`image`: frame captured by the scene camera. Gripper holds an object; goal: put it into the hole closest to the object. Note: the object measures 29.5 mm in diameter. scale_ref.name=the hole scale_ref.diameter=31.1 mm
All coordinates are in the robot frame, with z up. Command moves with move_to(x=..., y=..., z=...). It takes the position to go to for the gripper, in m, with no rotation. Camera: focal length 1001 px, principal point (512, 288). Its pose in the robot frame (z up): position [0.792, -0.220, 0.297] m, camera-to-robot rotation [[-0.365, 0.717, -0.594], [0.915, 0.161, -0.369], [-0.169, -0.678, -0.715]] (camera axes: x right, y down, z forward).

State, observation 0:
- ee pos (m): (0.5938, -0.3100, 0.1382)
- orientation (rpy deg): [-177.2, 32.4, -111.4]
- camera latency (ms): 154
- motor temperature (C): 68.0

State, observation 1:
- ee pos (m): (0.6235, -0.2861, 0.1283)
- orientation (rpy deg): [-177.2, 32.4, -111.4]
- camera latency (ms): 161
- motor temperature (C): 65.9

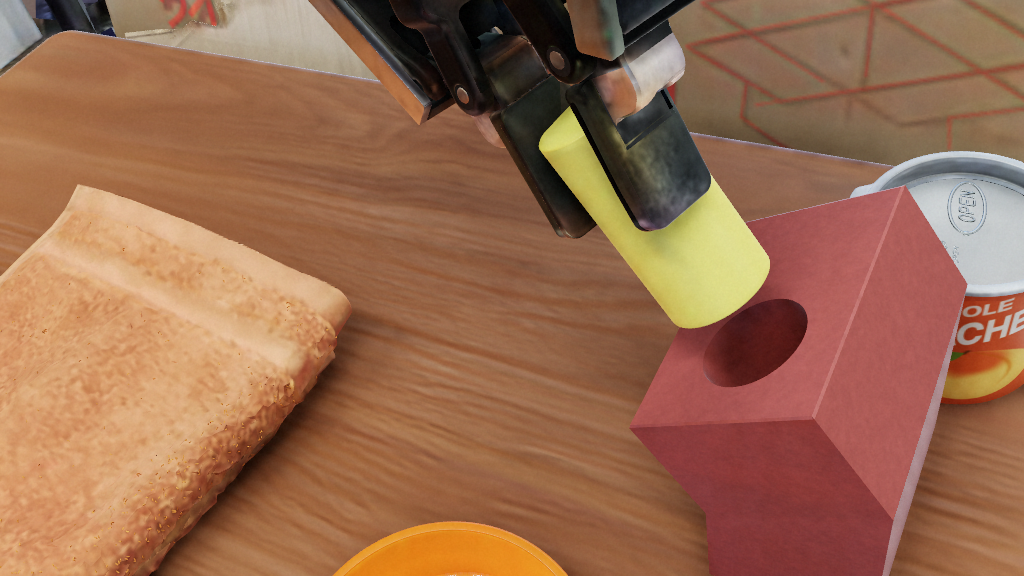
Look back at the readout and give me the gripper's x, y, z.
(0.6235, -0.2861, 0.1283)

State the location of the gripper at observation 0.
(0.5938, -0.3100, 0.1382)

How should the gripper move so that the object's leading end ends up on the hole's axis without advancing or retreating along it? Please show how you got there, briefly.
Now at (0.6235, -0.2861, 0.1283)
Move by (0.0031, 0.0004, 0.0004)
x: 0.6235 + 0.0031 = 0.6266
y: -0.2861 + 0.0004 = -0.2857
z: 0.1283 + 0.0004 = 0.1287
Answer: move_to(x=0.6266, y=-0.2857, z=0.1287)

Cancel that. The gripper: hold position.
move_to(x=0.6235, y=-0.2861, z=0.1283)
